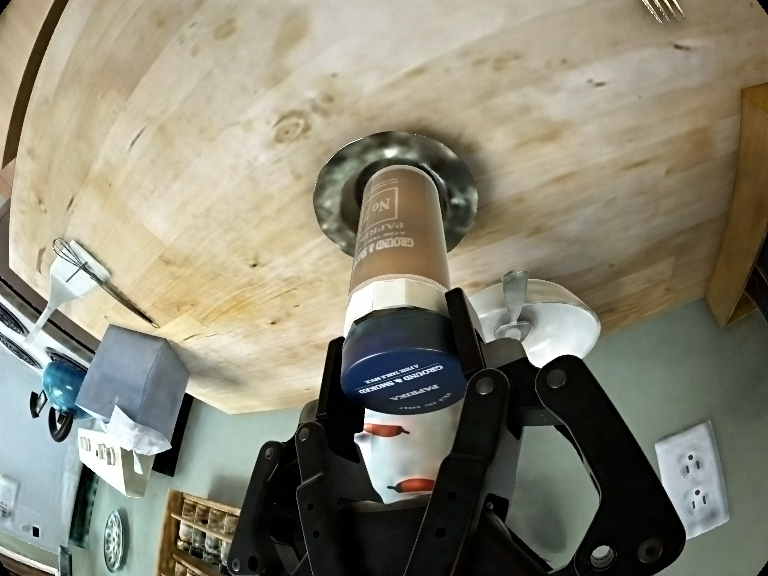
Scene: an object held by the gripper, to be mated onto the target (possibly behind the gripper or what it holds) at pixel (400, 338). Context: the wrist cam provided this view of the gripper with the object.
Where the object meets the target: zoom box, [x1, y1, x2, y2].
[300, 240, 500, 440]
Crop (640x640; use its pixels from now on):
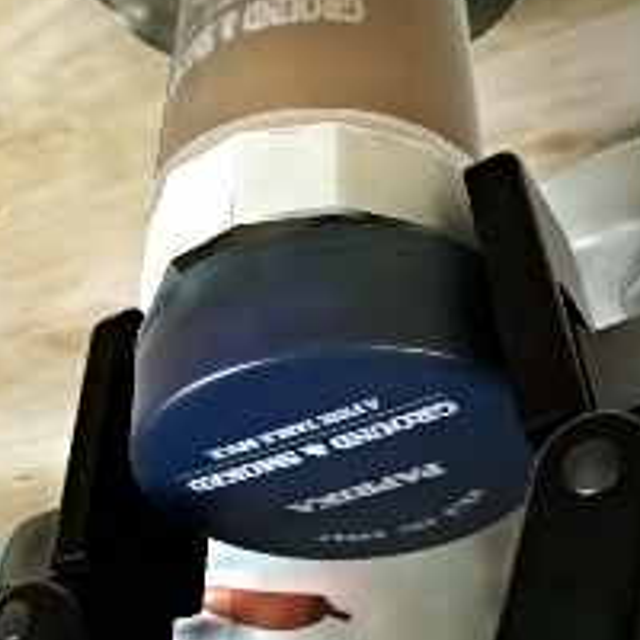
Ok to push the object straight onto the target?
Not yet. Tilt the object's tail end 6° further from the camera, pivoting on its leading end. Shift the object 3.0 mm to the left and 1.9 mm nearer to the camera. Then guide it straight on.
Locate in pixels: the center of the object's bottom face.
[344, 363]
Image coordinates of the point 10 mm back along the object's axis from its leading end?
[346, 431]
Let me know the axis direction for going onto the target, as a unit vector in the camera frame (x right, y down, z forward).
[0.04, -0.76, 0.65]
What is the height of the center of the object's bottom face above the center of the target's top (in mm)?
5.9
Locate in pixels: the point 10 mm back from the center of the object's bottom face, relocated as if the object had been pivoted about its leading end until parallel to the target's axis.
[344, 435]
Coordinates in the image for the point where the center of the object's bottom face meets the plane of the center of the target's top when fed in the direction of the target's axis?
[343, 323]
